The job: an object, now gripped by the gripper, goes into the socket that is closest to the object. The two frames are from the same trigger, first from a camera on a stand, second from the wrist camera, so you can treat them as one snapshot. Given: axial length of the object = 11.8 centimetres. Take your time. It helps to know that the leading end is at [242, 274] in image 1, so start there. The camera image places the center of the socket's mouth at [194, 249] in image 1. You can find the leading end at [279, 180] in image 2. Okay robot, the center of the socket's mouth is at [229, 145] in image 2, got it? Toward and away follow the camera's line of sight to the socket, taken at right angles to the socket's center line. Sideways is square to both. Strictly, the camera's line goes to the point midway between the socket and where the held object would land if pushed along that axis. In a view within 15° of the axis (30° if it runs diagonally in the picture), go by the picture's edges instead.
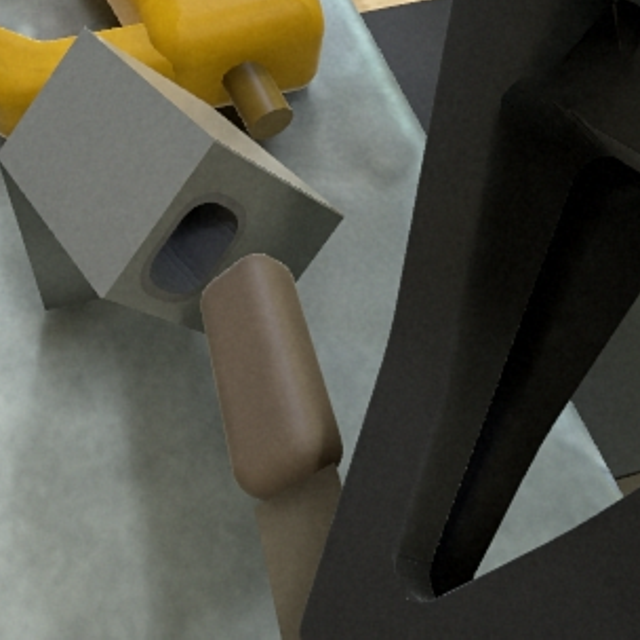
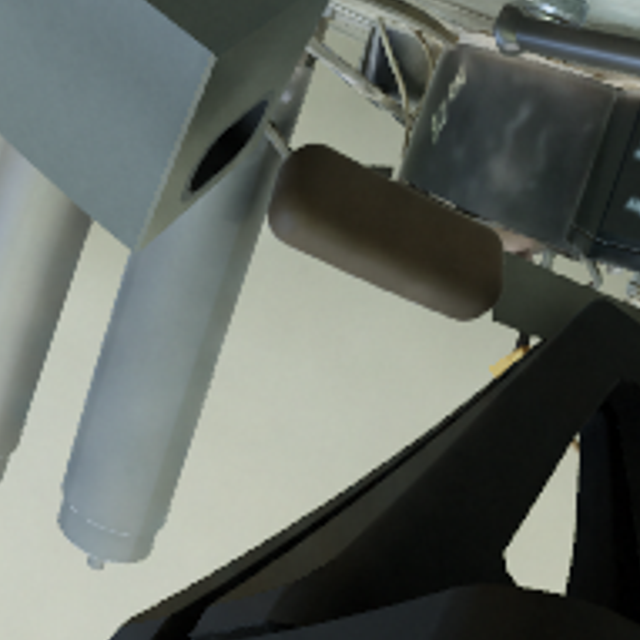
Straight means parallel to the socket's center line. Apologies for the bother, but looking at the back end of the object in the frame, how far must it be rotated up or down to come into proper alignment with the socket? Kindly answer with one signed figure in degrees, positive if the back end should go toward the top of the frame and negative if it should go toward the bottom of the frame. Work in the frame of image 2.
-9°
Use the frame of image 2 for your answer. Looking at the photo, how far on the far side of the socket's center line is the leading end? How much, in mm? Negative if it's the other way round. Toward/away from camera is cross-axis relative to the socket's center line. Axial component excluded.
-3.2
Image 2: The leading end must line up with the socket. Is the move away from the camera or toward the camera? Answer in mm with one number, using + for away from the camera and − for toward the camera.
+3.2
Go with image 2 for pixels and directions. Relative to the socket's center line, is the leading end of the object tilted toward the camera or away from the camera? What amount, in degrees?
toward, 22°
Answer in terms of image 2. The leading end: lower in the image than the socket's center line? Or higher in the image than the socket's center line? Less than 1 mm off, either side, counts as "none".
none
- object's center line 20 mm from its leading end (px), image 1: [270, 392]
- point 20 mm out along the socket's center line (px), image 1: [269, 329]
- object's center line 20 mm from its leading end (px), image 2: [413, 246]
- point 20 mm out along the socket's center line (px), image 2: [355, 237]
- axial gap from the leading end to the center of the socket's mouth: 8.4 mm
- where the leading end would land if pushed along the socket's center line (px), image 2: [226, 141]
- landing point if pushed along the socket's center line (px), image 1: [212, 243]
